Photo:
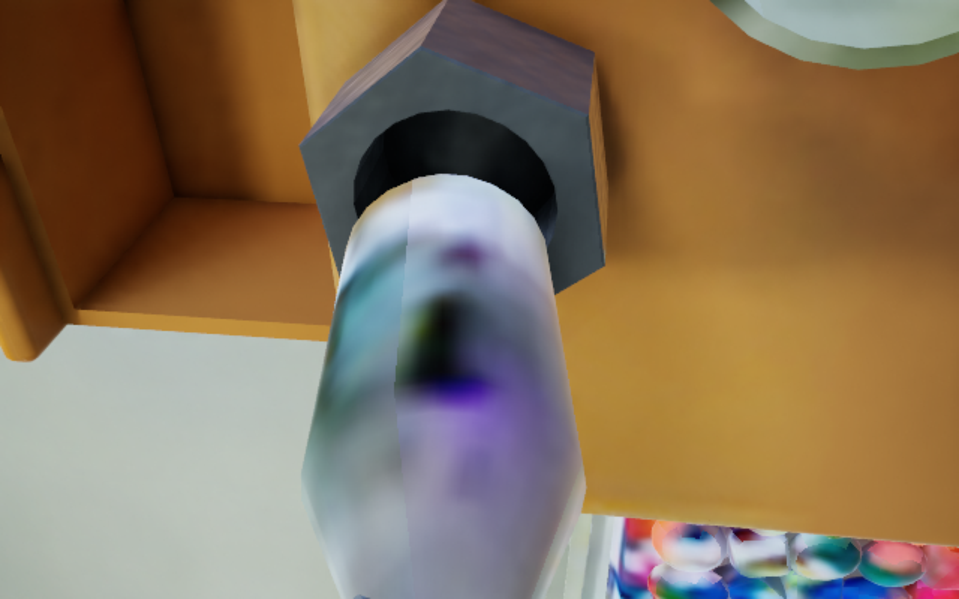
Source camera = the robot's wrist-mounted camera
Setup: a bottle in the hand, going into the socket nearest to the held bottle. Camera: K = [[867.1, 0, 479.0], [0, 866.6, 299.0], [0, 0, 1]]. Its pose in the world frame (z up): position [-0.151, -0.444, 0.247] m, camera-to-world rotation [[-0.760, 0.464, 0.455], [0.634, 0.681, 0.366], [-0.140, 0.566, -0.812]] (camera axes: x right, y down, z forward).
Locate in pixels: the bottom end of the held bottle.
(447, 253)
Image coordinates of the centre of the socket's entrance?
(454, 207)
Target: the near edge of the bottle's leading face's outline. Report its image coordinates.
(472, 174)
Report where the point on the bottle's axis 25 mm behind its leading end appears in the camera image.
(446, 302)
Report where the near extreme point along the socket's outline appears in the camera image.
(484, 116)
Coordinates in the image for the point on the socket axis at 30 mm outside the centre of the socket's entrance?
(435, 263)
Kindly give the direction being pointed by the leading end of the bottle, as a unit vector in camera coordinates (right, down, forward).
[-0.02, -0.56, 0.83]
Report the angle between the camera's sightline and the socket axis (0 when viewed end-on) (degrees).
30
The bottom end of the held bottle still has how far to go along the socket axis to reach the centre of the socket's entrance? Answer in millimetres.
8.4 mm
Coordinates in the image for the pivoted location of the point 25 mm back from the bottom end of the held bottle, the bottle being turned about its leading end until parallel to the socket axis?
(431, 303)
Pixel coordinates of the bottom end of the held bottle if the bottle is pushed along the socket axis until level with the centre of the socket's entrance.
(452, 238)
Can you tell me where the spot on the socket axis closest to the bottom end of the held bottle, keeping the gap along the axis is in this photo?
(449, 222)
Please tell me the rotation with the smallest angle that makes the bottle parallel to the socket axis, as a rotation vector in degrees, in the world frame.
[6, 8, 0]
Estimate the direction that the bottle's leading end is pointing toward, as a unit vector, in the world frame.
[0.13, -0.10, -0.99]
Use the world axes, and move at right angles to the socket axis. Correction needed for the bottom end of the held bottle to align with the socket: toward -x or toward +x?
-x
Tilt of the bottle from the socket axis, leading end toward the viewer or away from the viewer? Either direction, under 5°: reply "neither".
neither
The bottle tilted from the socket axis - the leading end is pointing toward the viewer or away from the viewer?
away
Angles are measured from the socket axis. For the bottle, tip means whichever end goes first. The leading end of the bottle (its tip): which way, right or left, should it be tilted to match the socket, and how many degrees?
Right, 9°
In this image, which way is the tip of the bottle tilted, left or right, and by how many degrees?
Left, 9 degrees
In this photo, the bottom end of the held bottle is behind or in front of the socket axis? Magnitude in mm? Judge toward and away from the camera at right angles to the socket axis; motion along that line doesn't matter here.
10.2 mm behind
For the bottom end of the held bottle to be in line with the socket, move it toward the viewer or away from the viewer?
toward
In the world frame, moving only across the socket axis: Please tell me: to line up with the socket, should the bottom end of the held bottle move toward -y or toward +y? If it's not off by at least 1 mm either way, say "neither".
-y
